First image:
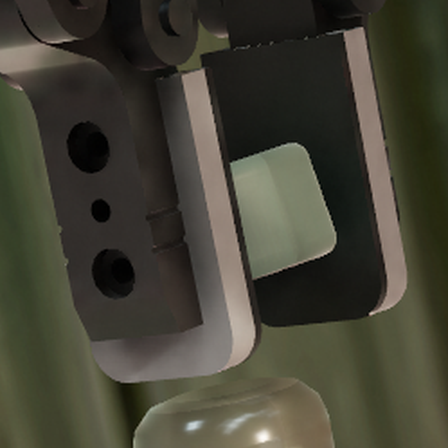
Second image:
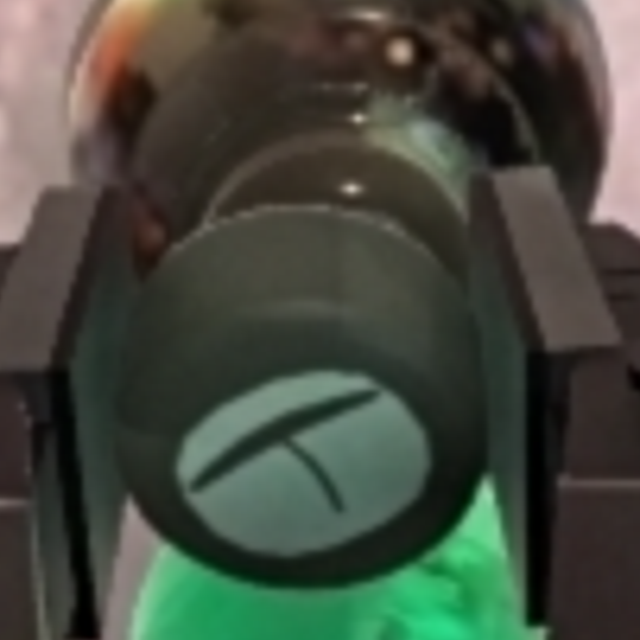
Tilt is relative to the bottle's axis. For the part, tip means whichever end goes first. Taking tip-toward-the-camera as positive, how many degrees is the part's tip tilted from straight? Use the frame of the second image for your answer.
9 degrees
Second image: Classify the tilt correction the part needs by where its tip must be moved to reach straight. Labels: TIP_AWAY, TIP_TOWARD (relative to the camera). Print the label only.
TIP_AWAY
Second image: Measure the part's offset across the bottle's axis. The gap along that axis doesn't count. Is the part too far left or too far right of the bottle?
left
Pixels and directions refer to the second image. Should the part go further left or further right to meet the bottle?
right
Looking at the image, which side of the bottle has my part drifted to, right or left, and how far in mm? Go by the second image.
Left, 3 mm
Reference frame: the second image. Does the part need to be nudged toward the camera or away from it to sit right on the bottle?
Away from it
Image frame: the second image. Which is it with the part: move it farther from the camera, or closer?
Move it farther from the camera, 3 mm.
